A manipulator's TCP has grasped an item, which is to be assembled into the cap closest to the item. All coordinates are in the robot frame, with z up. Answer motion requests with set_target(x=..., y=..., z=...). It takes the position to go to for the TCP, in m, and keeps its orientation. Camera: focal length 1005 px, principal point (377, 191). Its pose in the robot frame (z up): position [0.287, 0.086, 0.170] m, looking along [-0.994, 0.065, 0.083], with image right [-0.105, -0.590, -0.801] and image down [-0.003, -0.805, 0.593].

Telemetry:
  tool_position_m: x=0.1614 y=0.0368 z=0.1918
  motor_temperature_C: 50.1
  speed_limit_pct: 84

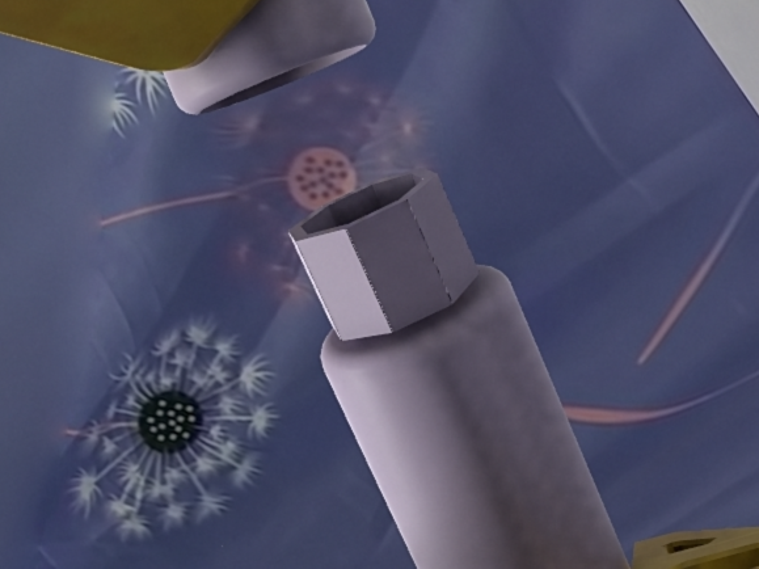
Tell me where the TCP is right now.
x=0.1614 y=0.0368 z=0.1918

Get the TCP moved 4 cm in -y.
set_target(x=0.1614, y=-0.0032, z=0.1918)
